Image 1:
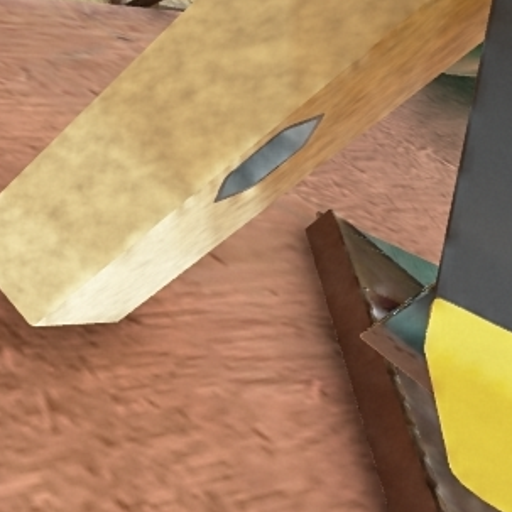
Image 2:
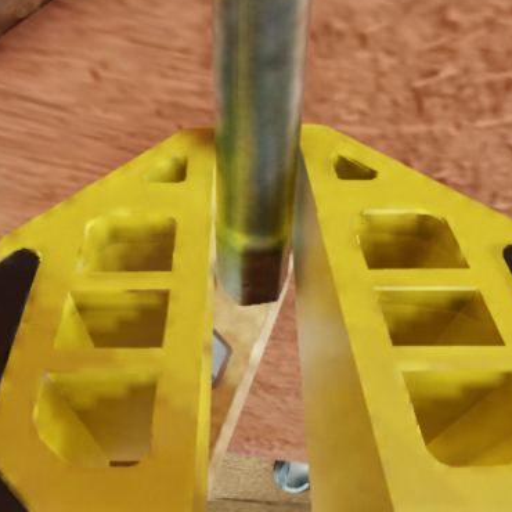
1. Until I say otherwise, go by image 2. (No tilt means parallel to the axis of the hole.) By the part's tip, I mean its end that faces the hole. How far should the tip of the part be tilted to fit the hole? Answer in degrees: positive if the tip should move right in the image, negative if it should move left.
-4.5°
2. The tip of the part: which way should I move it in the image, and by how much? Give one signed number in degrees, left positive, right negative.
4.5°
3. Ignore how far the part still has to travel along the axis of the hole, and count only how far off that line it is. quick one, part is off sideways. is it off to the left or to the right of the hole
to the right
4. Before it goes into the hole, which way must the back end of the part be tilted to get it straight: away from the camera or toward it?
The back end must be tilted 1.9° away from the camera.
